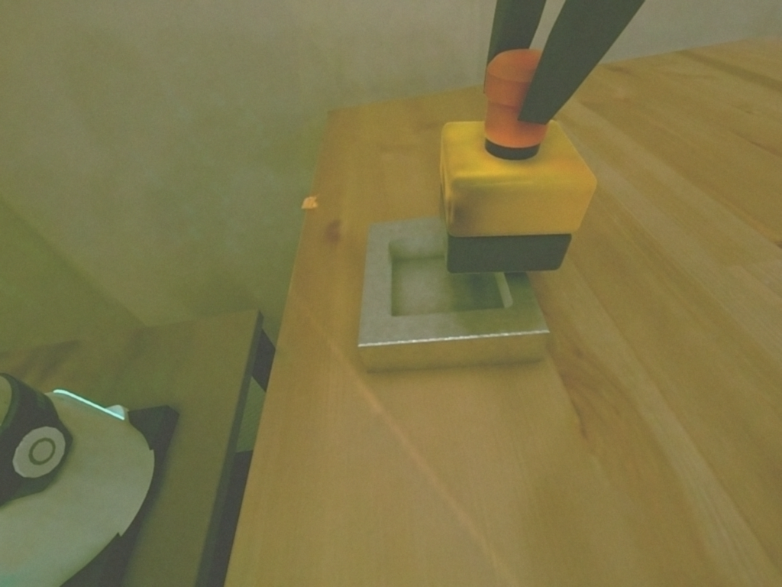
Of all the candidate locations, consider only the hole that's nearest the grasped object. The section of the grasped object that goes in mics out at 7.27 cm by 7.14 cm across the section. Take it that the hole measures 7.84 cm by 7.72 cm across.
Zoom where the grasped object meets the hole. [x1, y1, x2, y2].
[300, 0, 700, 400]
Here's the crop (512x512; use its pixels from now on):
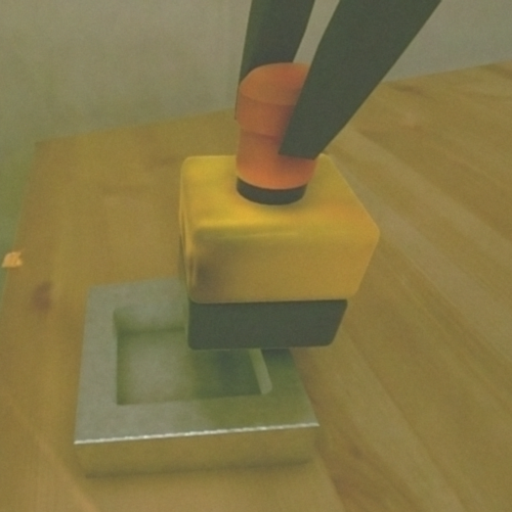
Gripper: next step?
Tilt the grasped object's top 4° to the left, pivoting on its lower end. Shift the grasped object 33.4 mm to the left and 25.5 mm toward the viewer. Then push it straight in.
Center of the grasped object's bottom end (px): (247, 305)
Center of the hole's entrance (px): (183, 344)
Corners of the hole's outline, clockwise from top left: (112, 307), (242, 293), (274, 393), (110, 406)
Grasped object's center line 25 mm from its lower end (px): (254, 266)
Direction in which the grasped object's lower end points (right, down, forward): [0.08, 0.67, 0.74]
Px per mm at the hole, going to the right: 1.9
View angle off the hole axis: 48°
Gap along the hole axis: 6.4 mm
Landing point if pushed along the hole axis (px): (246, 314)
